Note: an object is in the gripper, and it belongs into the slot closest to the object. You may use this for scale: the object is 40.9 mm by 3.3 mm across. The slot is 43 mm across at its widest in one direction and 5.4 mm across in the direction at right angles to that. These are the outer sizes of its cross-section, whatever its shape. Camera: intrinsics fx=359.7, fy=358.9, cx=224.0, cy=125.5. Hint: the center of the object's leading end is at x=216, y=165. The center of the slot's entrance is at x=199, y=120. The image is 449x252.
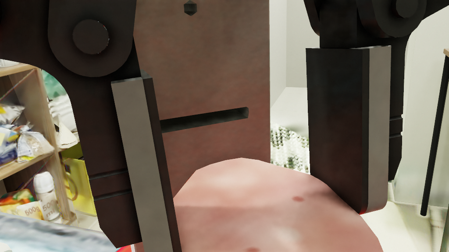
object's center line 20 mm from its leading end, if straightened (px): x=244, y=196
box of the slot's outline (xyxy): [144, 107, 248, 135]
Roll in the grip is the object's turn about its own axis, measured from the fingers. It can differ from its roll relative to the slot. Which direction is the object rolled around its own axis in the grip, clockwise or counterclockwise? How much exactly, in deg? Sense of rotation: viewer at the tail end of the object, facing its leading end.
2° counterclockwise
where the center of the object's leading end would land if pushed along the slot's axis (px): x=184, y=127
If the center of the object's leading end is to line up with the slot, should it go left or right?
right
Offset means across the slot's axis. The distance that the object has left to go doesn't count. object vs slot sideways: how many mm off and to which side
6.1 mm, left
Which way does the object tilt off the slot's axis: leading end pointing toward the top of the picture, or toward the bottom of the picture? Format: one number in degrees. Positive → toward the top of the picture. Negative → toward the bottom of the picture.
1
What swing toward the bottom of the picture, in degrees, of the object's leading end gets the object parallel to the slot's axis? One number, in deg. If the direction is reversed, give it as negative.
1
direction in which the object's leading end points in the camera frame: [-0.36, -0.32, 0.88]
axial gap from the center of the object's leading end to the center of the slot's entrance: 37.0 mm
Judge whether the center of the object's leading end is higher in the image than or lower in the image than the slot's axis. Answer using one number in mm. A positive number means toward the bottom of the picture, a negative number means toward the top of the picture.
2.3
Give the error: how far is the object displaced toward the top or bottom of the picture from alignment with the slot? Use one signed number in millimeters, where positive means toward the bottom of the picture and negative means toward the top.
+2.3 mm
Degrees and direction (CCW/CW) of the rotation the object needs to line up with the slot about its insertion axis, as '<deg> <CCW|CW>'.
3 CW
